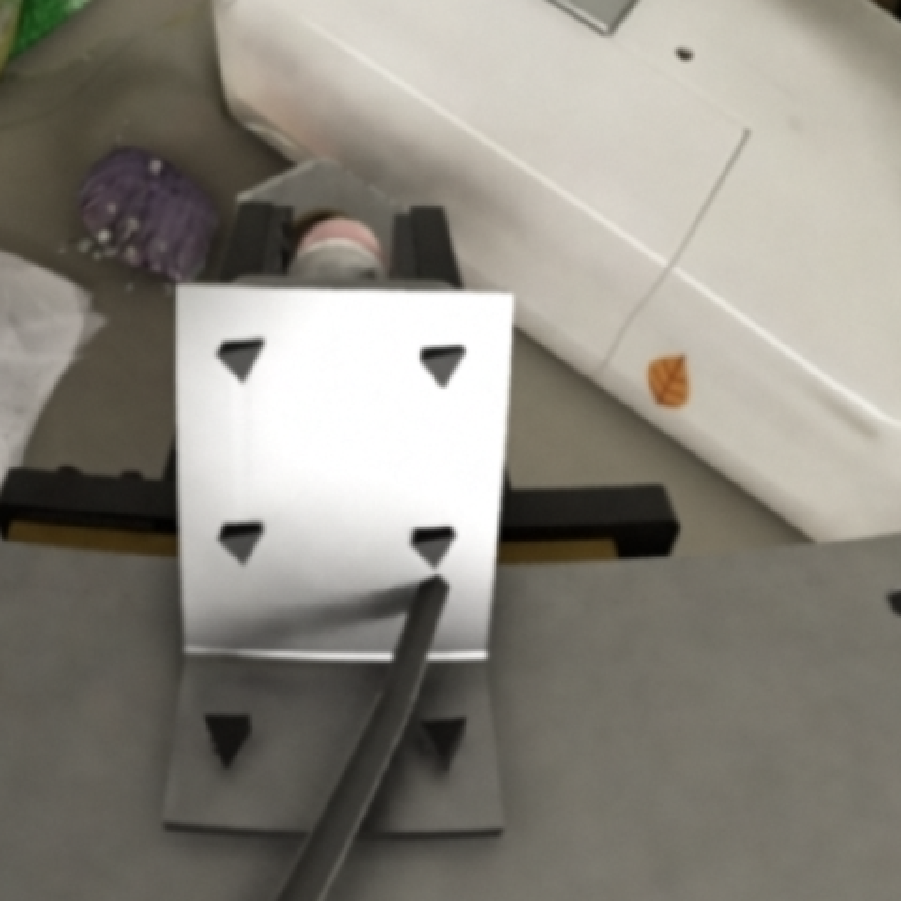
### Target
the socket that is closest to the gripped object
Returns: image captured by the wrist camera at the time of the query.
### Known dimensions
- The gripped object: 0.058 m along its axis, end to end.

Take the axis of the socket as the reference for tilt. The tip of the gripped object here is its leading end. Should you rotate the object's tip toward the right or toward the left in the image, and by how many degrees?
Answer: Toward the left, 8°

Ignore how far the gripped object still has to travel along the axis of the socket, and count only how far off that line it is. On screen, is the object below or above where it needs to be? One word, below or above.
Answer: above
